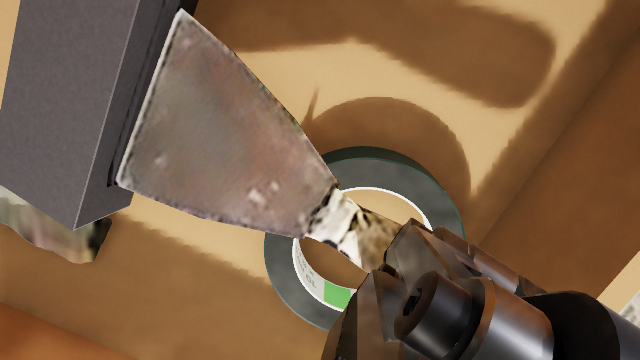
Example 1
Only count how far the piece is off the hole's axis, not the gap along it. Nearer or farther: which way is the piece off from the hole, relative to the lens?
Farther
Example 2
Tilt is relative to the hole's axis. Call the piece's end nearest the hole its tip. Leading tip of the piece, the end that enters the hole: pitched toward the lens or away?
Toward the lens
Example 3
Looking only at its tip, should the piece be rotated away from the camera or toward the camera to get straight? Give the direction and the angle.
Away from the camera, 5°
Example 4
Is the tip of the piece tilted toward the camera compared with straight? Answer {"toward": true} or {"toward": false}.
{"toward": true}
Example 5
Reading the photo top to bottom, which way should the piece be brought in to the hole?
Toward the bottom
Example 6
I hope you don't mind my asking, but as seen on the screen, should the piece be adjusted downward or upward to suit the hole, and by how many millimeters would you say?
Downward, 1 mm
